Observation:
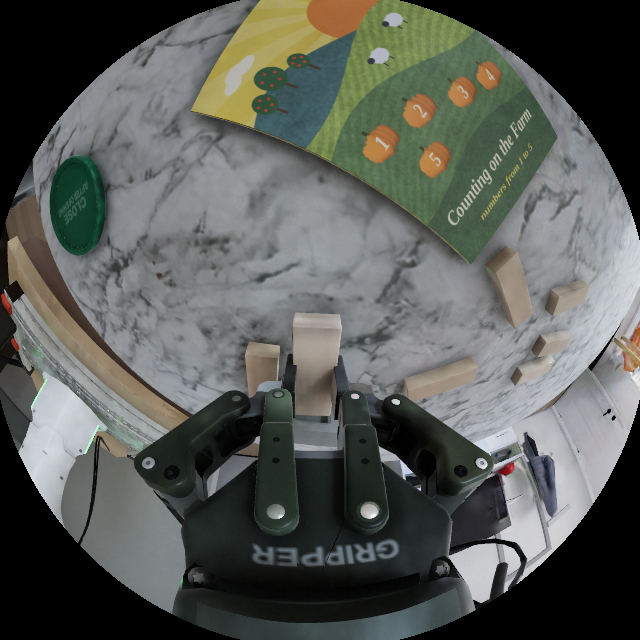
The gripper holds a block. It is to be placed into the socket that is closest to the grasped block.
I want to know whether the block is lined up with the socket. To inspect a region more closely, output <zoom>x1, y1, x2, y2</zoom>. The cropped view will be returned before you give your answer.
<zoom>230, 290, 420, 480</zoom>
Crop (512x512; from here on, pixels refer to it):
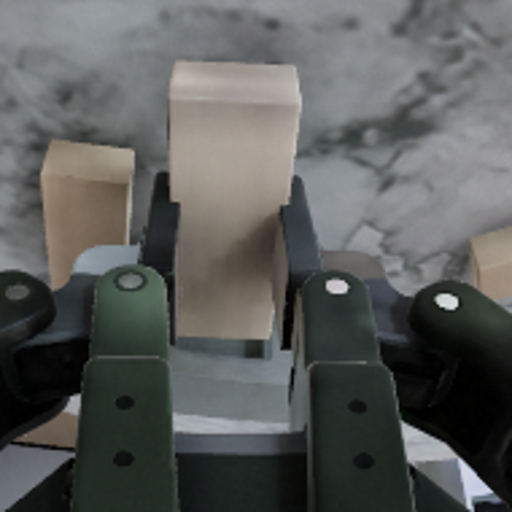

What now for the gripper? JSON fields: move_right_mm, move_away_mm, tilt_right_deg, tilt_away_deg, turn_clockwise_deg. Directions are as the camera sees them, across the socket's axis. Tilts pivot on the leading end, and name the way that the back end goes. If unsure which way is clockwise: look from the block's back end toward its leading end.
{"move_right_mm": 1.4, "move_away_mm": 6.7, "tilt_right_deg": 9, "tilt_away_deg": -3, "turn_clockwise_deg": 1}

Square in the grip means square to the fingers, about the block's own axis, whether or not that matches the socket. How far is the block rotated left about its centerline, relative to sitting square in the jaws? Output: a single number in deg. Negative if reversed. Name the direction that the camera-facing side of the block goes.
+2

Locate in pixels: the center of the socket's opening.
[224, 328]

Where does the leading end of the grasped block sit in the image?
[223, 318]

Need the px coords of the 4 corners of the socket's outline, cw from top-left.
[178, 297], [272, 308], [273, 360], [173, 349]

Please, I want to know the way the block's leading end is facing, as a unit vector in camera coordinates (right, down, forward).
[-0.05, 0.86, 0.51]

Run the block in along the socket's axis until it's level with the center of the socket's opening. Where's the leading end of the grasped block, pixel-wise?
[214, 345]
